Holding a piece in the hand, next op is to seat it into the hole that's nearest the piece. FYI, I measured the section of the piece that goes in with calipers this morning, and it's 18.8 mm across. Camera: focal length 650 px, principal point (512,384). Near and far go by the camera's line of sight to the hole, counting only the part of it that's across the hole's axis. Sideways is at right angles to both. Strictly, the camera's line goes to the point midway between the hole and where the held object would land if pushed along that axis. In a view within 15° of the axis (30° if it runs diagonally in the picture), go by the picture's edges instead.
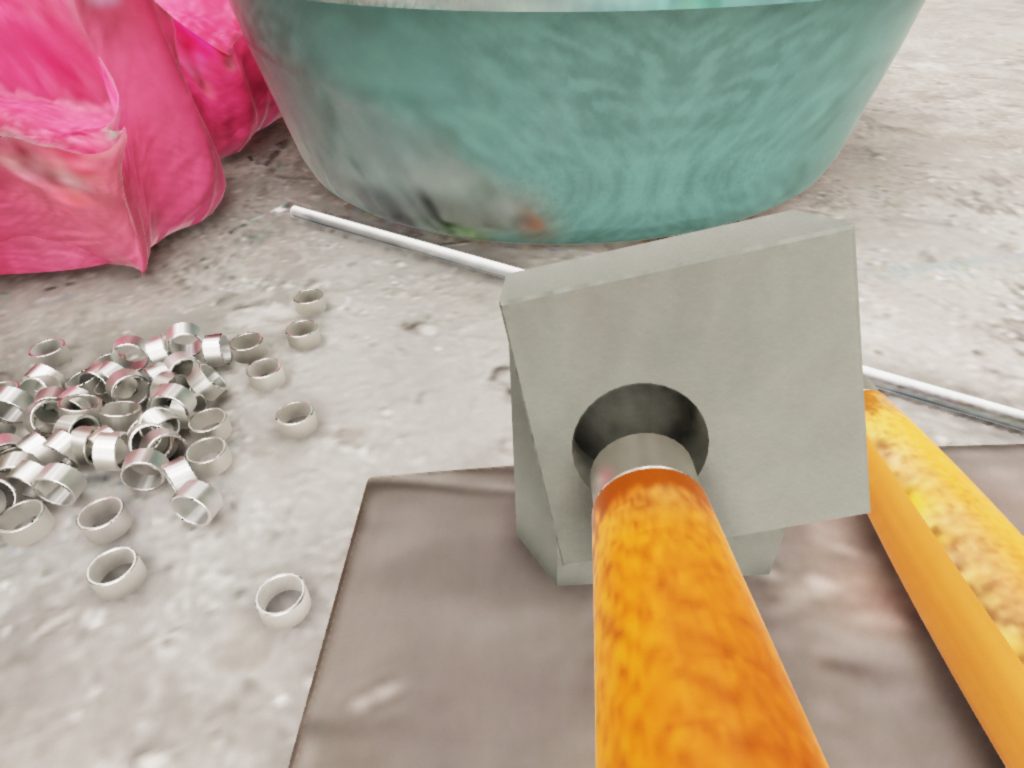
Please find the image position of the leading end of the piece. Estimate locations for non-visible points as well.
(640,468)

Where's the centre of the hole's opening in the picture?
(640,446)

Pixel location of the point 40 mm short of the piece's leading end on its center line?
(686,678)

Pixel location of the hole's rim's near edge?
(620,386)

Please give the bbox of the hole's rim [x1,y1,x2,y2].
[572, 383, 708, 506]

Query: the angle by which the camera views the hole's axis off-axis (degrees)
26.7°

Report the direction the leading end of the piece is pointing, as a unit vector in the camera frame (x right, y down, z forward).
[0.03, -0.52, 0.85]

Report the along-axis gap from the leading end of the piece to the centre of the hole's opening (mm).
3.1 mm

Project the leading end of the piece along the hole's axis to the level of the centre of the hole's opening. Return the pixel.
(637,460)

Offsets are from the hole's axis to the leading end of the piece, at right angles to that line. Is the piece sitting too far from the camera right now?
Yes

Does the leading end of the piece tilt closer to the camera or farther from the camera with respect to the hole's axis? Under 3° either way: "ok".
closer

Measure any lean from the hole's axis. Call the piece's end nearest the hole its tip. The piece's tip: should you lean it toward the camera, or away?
away

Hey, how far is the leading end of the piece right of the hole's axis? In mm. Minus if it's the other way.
-1.1

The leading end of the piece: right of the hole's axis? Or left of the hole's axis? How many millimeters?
left, 1.1 mm

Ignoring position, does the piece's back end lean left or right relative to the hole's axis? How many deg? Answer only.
left, 3.6°
